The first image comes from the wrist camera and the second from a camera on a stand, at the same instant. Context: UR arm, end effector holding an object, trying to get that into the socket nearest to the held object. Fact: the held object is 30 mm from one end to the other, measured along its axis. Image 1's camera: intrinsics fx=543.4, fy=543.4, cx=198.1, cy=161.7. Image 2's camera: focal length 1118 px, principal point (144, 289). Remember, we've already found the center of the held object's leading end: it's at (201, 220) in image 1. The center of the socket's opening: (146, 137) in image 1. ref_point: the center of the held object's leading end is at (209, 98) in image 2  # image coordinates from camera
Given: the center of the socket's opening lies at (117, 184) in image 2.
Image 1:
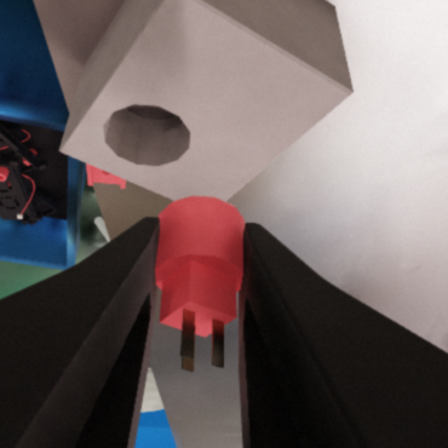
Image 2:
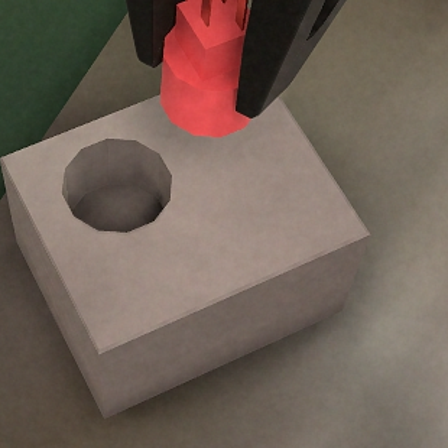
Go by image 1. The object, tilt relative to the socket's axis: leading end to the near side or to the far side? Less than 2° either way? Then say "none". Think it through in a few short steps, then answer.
If it were straight, the object would be seen about 54° from end-on
It's seen about 54° from end-on
Its tail end leans 54 - 54 = 0°
So: none

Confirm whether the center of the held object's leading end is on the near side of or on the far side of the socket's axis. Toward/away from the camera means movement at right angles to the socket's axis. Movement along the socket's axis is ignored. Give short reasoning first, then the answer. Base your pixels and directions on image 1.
Image 1: leading end at (201, 220), socket at (146, 137)
Image 2: leading end at (209, 98), socket at (117, 184)
Let g be the gap along the axis, d the offset away from image 1's camera, and s the offset to the right in image 1
s ≈ 13.9 mm
In image 1 it looks 14.8 mm out along the axis: 0.72 g + 0.69 d - 0.05 s = 14.8
In image 2 it looks 14.2 mm out along the axis: 0.53 g - 0.66 d - 0.54 s = 14.2
Solving: g = 30.0 mm, d = -8.8 mm
So: Near side

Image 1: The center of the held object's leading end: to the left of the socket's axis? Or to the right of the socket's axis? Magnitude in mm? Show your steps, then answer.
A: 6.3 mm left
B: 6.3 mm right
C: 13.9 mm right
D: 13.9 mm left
Leading end at (201, 220), socket at (146, 137)
Gap along the axis ≈ 30.0 mm
Pushed straight in, it lands at (206, 116)
Its miss has a component of 57.3 px right
Scale that way ≈ 4.11 px/mm
Offset = 57.3 / 4.11 = 13.9 mm
So: C
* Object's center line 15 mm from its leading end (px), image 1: (198, 286)
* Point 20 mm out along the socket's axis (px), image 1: (137, 200)
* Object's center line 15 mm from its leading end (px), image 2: (215, 42)
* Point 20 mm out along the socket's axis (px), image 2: (114, 126)
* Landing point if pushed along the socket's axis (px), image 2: (201, 189)
